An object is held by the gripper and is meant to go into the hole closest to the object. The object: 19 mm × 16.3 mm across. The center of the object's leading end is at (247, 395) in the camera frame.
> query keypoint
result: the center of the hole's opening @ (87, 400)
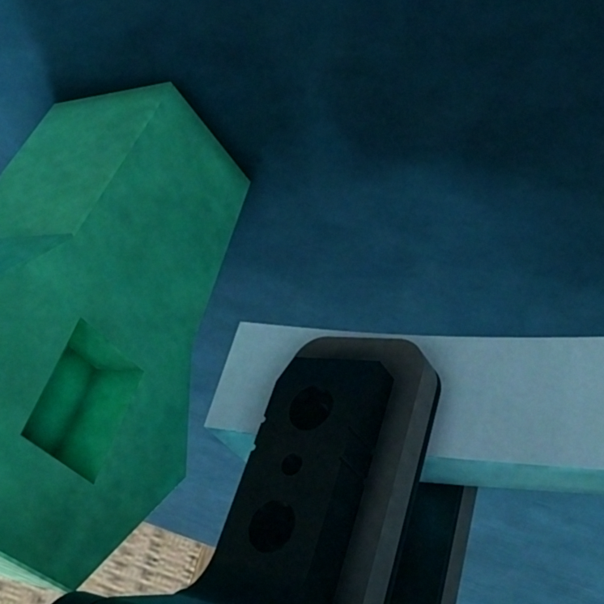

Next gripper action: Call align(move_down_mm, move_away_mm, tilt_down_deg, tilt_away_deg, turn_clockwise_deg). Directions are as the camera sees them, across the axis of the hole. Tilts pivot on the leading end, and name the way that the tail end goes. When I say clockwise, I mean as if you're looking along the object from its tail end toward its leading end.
align(2.8, -20.5, 2, -2, 0)
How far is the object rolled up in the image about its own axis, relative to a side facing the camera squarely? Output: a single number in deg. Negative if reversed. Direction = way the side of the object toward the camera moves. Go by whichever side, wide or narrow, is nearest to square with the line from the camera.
26
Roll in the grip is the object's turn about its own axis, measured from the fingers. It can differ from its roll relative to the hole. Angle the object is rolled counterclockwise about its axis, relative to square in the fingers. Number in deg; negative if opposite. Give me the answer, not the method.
0
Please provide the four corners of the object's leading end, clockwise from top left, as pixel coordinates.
(240, 321), (285, 369), (254, 470), (203, 426)
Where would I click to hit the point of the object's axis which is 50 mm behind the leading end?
(542, 405)
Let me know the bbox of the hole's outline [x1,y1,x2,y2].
[20, 317, 144, 484]
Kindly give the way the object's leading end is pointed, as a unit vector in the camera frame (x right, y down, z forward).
[-0.85, 0.10, 0.52]
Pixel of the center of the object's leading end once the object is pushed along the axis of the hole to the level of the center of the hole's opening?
(174, 390)
